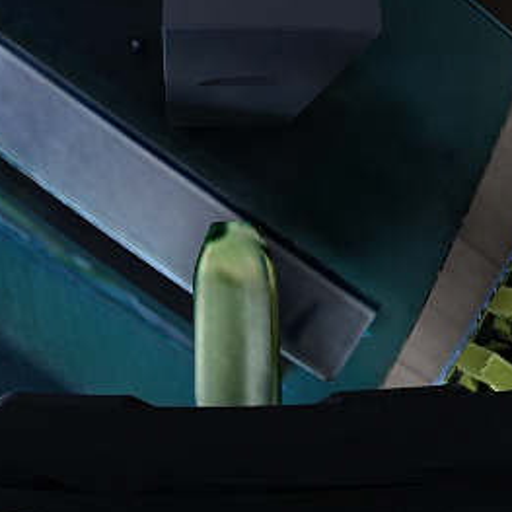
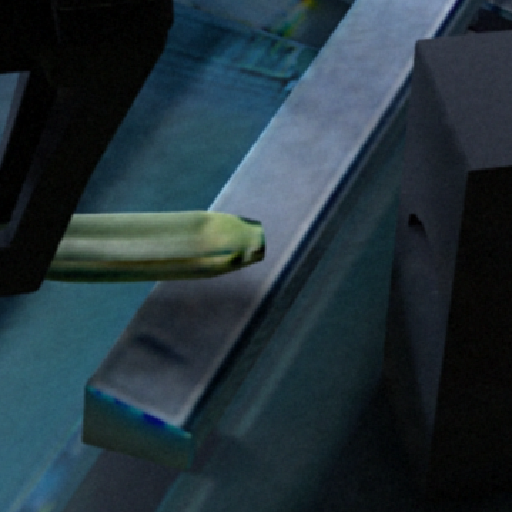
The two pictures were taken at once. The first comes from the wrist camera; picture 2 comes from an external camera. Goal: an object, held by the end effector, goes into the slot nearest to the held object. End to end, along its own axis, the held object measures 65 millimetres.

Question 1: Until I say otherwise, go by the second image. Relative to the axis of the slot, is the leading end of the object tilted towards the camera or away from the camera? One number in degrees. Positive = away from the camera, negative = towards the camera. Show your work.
If it were straight, the object would be seen about 81° from end-on
It's seen about 78° from end-on
Its back end leans 81 - 78 = 3° towards the camera, so its leading end points away from the camera
Answer: +3
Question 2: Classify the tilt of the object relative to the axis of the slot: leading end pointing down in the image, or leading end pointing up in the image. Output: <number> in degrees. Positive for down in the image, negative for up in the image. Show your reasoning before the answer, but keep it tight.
Leading end at [263, 236]
30 mm back along its center line: [121, 243]
If it were straight, that would be at [121, 253]
The difference has a component of 10.7 px up in the image
At about 4.84 px/mm, that's 10.7 / 4.84 = 2.2 mm
Its back end leans asin(2.2 / 30) = 4° that way, so its leading end points down in the image
Answer: +4
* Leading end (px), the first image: [235, 222]
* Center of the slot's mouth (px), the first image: [248, 81]
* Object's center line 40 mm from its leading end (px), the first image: [237, 395]
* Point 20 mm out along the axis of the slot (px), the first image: [249, 162]
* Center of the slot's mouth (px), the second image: [423, 247]
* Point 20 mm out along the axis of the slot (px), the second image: [333, 258]
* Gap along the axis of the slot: 34.3 mm
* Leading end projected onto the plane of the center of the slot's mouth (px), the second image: [420, 217]
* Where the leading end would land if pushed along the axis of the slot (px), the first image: [232, 76]
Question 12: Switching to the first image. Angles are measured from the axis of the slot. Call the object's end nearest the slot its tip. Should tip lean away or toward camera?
toward
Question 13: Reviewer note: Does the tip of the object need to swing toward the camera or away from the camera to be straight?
The tip needs to swing 5° toward the camera.
